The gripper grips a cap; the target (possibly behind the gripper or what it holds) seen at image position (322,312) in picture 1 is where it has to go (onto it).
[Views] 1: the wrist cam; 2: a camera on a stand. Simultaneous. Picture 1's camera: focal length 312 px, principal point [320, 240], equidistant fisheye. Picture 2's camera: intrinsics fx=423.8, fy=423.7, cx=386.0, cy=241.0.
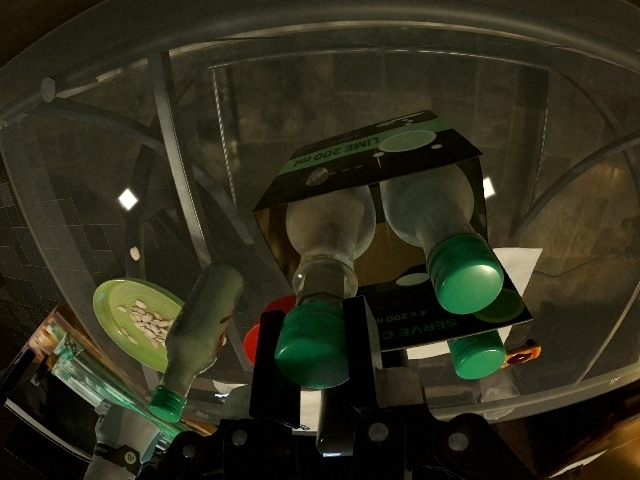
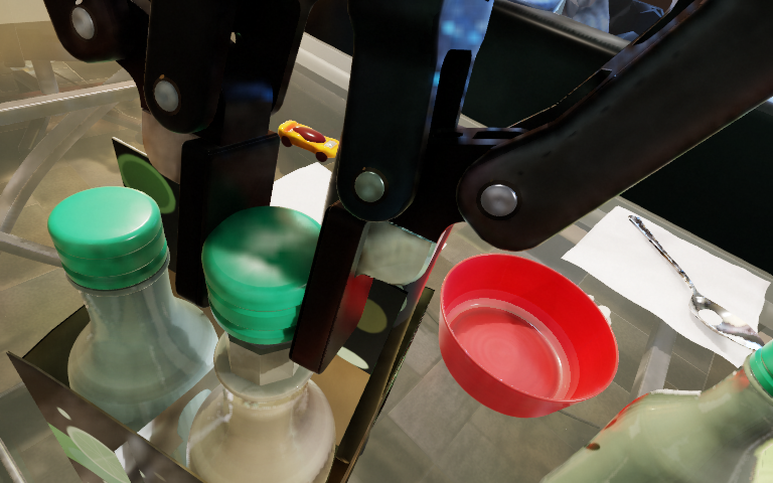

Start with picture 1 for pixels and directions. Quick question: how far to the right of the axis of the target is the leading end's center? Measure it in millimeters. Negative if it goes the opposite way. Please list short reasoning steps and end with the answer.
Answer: Leading end at [319, 329], target at [322, 312]
Gap along the axis ≈ 8.5 mm
Pushed straight on, it lands at [321, 312]
Its miss has a component of 1.1 px to the left
Scale that way ≈ 2.78 px/mm
Offset = 1.1 / 2.78 = 0.4 mm
Answer: -0.4
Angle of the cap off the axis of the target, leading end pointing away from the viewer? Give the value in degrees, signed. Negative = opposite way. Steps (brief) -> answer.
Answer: Leading end at [319, 329]
10 mm back along its center line: [316, 351]
If it were straight, that would be at [317, 352]
The difference has a component of 1.2 px toward the viewer
At about 1.87 px/mm, that's 1.2 / 1.87 = 0.6 mm
Its tail end leans asin(0.6 / 10) = 3° that way, so its leading end points away from the viewer
Answer: 3
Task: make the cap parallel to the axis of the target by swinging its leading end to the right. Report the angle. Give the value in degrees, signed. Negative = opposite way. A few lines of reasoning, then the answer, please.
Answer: Leading end at [319, 329]
10 mm back along its center line: [316, 351]
If it were straight, that would be at [317, 352]
The difference has a component of 0.8 px to the left
At about 3.16 px/mm, that's 0.8 / 3.16 = 0.3 mm
Its tail end leans asin(0.3 / 10) = 2° that way, so its leading end points to the right
Answer: -2
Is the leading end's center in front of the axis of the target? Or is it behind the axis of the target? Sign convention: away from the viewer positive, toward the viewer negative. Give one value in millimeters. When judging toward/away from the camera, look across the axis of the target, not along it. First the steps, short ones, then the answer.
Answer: Picture 1: leading end at [319, 329], target at [322, 312]
Picture 2: leading end at [271, 295], target at [268, 317]
Let g be the gap along the axis, d the offset away from picture 1's camera, and s the offset to the right in picture 1
s ≈ -0.4 mm
In picture 1 it looks 6.2 mm out along the axis: 0.71 g + 0.7 d = 6.2
In picture 2 it looks 0.4 mm across the axis (right is positive): 0.84 d - 0.54 s = 0.4
Solving: g = 8.5 mm, d = 0.2 mm
Answer: 0.2
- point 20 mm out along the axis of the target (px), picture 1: [318, 356]
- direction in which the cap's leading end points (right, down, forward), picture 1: [0.09, -0.47, 0.88]
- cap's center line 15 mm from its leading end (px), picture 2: [270, 250]
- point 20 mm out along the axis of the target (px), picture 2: [270, 258]
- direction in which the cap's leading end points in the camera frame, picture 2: [-0.17, 0.69, 0.70]
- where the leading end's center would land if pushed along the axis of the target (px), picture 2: [270, 318]
